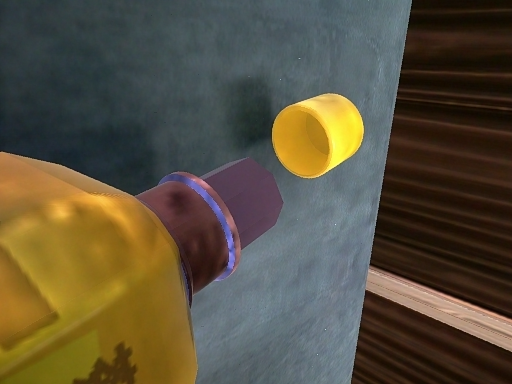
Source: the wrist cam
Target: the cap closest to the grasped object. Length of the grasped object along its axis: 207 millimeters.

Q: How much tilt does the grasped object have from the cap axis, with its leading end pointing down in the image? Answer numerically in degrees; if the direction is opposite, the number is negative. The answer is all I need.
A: -1
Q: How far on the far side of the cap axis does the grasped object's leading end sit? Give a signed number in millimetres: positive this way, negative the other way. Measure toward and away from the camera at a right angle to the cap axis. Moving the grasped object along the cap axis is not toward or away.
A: -3.9
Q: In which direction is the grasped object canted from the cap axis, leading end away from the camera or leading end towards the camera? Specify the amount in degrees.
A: away, 1°
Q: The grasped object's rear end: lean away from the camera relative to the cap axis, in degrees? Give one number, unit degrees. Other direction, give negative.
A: -1
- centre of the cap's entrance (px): [300, 143]
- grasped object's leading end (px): [252, 193]
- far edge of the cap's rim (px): [278, 155]
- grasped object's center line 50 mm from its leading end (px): [108, 277]
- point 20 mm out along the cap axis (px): [266, 159]
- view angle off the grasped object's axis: 49°
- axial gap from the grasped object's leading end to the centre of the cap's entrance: 36.4 mm
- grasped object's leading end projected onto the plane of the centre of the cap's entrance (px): [316, 157]
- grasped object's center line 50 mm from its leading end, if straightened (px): [105, 274]
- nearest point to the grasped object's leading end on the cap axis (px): [234, 175]
